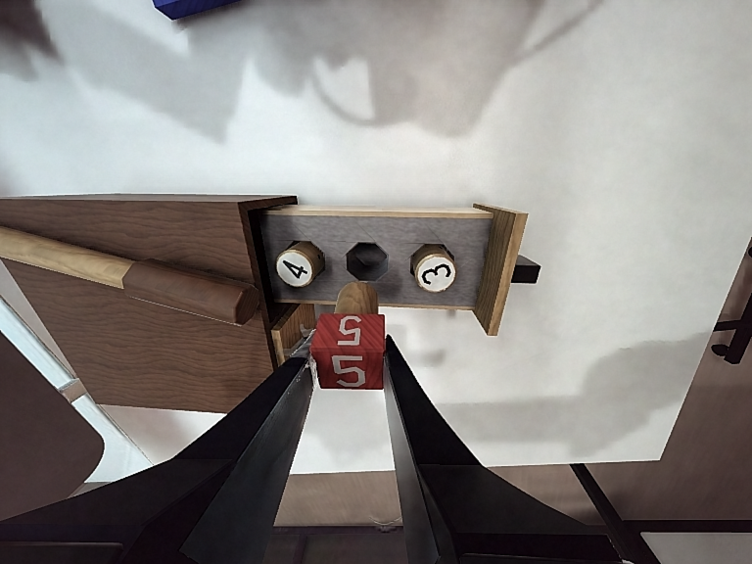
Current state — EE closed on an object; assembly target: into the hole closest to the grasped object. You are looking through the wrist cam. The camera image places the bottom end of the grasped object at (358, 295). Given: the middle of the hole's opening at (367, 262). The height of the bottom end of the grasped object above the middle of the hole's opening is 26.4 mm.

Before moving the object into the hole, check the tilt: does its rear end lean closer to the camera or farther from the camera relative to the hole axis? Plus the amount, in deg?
farther, 12°

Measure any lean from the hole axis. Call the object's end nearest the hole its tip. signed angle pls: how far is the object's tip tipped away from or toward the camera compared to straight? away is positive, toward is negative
-12°

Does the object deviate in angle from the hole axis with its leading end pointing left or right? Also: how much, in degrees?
left, 7°

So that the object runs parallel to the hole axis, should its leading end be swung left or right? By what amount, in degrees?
right, 7°

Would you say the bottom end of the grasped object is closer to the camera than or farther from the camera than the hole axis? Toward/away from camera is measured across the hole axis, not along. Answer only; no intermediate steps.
farther

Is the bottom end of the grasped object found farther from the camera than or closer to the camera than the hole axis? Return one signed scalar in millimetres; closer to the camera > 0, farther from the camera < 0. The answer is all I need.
-12.0
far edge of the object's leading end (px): (354, 307)
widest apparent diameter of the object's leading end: 37 px
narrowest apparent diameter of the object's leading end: 28 px
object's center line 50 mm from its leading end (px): (349, 370)
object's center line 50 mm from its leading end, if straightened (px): (341, 349)
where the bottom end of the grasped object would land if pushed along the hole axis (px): (364, 278)
